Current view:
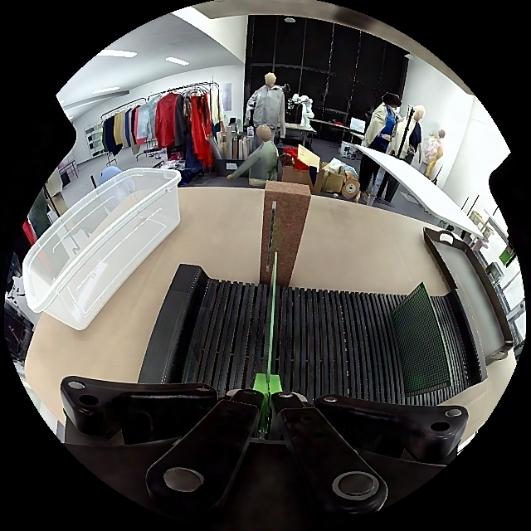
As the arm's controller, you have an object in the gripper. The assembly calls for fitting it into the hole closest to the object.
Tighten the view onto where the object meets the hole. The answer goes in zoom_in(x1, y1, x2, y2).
zoom_in(150, 140, 390, 380)
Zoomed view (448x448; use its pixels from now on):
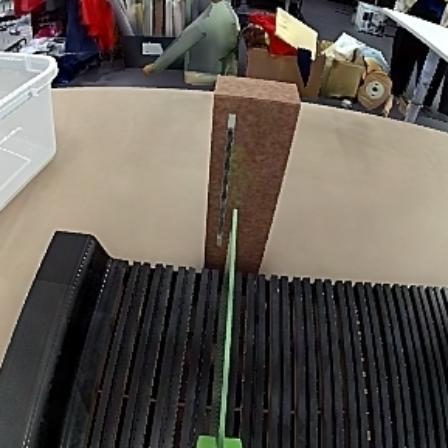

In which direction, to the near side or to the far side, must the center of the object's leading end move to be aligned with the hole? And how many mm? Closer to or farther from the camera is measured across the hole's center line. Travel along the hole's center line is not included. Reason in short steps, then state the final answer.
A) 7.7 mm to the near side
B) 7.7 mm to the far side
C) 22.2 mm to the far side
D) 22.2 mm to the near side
Leading end at [227, 264], hole at [224, 190]
Gap along the axis ≈ 33.2 mm
Pushed straight in, it lands at [230, 219]
Its miss has a component of 27.7 px to the far side
Scale that way ≈ 1.25 px/mm
Offset = 27.7 / 1.25 = 22.2 mm
Answer: D

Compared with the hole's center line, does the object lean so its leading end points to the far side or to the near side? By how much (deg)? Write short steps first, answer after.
Leading end at [227, 264]
50 mm back along its center line: [220, 350]
If it were straight, that would be at [219, 352]
The difference has a component of 2.0 px to the near side
At about 0.79 px/mm, that's 2.0 / 0.79 = 2.5 mm
Its rear end leans asin(2.5 / 50) = 3° that way, so its leading end points to the far side
Answer: Far side, 3°
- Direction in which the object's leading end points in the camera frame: [0.07, -0.72, 0.69]
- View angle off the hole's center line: 42°
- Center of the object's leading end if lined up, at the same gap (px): [220, 236]
